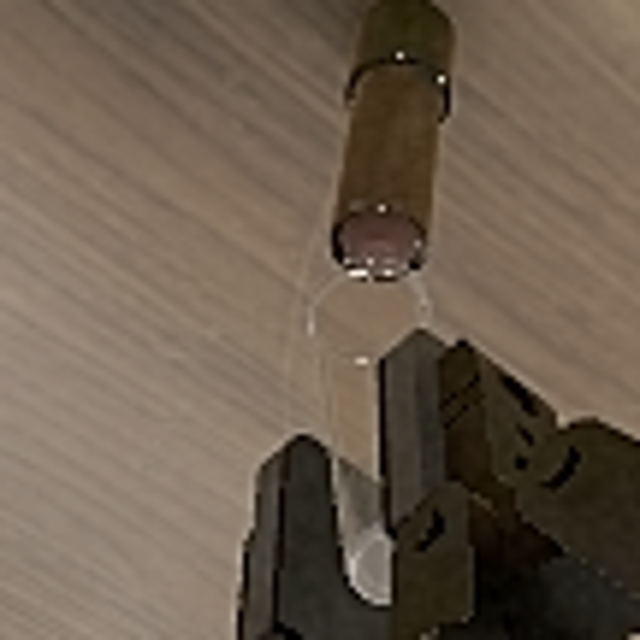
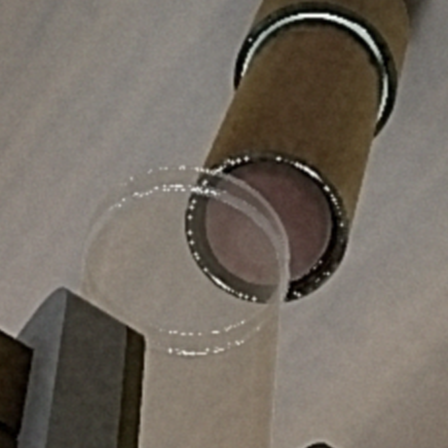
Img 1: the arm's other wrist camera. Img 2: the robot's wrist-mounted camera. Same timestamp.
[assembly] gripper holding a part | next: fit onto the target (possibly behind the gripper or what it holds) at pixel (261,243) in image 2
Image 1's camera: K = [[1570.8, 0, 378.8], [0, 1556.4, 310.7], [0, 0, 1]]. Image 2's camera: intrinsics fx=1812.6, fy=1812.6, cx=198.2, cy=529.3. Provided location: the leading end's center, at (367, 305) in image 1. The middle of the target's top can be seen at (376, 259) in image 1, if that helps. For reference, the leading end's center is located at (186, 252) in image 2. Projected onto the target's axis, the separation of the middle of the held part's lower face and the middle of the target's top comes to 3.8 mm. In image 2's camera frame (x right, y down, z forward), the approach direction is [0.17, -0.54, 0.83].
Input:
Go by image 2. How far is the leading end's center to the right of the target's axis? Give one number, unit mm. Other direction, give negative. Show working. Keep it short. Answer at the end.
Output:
Leading end at (186, 252), target at (261, 243)
Gap along the axis ≈ 3.8 mm
Pushed straight on, it lands at (194, 235)
Its miss has a component of 65.5 px left
Scale that way ≈ 11.18 px/mm
Offset = 65.5 / 11.18 = 5.9 mm
Answer: -5.9
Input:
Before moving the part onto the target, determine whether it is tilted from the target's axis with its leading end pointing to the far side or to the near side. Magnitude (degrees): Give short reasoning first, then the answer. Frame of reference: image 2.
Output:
Leading end at (186, 252)
20 mm back along its center line: (167, 399)
If it were straight, that would be at (143, 357)
The difference has a component of 33.6 px to the far side
At about 10.91 px/mm, that's 33.6 / 10.91 = 3.1 mm
Its rear end leans asin(3.1 / 20) = 9° that way, so its leading end points to the near side
Answer: near side, 9°
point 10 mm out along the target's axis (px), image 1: (371, 303)
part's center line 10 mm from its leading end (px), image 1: (375, 347)
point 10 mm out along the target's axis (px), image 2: (244, 291)
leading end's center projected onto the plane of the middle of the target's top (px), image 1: (369, 288)
